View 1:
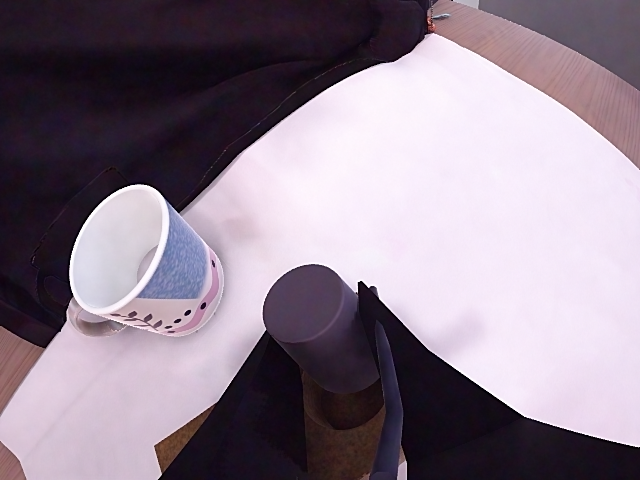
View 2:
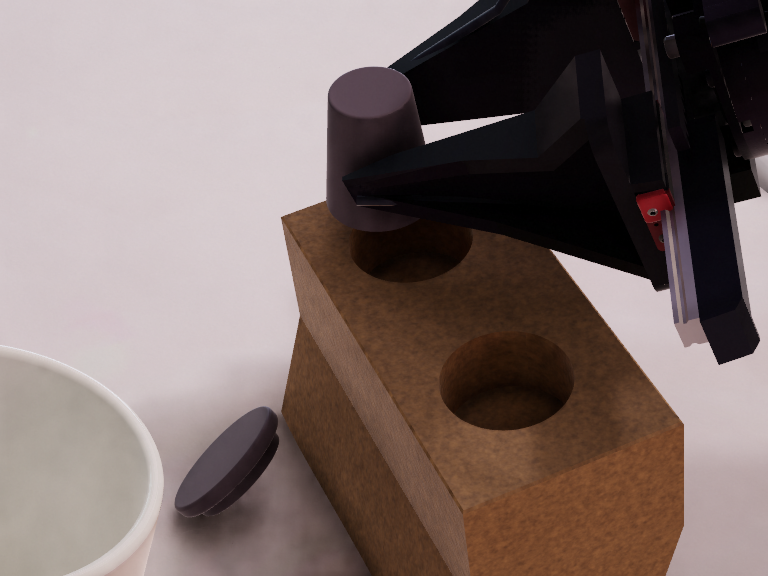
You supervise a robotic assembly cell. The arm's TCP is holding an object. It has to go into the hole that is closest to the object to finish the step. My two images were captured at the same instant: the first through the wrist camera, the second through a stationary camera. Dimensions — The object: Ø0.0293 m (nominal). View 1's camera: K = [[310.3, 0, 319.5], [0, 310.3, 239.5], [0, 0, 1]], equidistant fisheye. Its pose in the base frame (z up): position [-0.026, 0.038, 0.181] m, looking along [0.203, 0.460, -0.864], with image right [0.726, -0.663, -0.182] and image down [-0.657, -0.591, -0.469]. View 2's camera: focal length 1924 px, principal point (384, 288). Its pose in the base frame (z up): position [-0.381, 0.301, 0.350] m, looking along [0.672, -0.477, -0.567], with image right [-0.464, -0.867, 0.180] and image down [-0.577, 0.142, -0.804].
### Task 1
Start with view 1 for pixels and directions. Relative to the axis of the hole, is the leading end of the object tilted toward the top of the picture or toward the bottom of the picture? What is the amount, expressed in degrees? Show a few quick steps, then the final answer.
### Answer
Leading end at (347, 350)
30 mm back along its center line: (308, 309)
If it were straight, that would be at (308, 307)
The difference has a component of 2.8 px toward the bottom of the picture
At about 3.46 px/mm, that's 2.8 / 3.46 = 0.8 mm
Its back end leans asin(0.8 / 30) = 2° that way, so its leading end points toward the top of the picture
So: up, 2°
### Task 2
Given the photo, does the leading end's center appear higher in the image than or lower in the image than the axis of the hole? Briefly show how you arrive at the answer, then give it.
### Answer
Leading end at (347, 350), hole at (342, 383)
Gap along the axis ≈ 10.7 mm
Pushed straight in, it lands at (356, 360)
Its miss has a component of 20.7 px toward the top of the picture
Scale that way ≈ 2.64 px/mm
Offset = 20.7 / 2.64 = 7.8 mm
So: higher
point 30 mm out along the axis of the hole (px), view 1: (306, 354)
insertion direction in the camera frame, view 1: [0.39, 0.63, 0.67]
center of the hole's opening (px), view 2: (410, 239)
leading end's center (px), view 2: (381, 194)
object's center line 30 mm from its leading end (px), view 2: (371, 106)
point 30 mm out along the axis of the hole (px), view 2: (399, 153)
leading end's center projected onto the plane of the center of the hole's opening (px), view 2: (385, 224)
